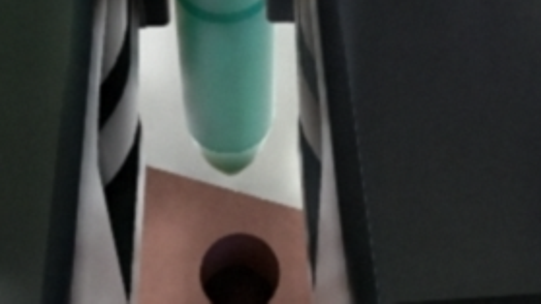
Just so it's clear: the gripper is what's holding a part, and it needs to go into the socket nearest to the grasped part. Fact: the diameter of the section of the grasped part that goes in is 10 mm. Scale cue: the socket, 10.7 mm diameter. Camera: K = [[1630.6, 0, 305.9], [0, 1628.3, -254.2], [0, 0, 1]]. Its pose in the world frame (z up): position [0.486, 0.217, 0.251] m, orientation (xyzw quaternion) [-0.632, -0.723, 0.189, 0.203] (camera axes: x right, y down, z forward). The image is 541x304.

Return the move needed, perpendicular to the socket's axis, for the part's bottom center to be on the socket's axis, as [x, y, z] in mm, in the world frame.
[3.4, 2.2, 0.0]
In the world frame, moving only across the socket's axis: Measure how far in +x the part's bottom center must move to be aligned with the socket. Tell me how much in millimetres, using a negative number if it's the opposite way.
3
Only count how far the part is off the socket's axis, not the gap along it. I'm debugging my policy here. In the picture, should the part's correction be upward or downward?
Downward
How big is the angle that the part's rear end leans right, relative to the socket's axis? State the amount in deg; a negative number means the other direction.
-2
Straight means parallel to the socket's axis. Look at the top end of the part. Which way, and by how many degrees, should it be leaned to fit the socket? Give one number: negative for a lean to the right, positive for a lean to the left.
-2°
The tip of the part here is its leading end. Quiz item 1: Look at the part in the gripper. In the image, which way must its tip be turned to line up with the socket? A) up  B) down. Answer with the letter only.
A
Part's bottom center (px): (230, 163)
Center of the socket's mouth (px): (239, 273)
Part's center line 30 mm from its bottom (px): (226, 38)
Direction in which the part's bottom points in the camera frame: [-0.02, 0.62, 0.78]
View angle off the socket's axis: 14 degrees
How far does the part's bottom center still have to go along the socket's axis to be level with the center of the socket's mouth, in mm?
Hard to tell when looking along the axis: about 19 to 42 mm. A look from the side would help.
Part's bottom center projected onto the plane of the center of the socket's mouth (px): (227, 245)
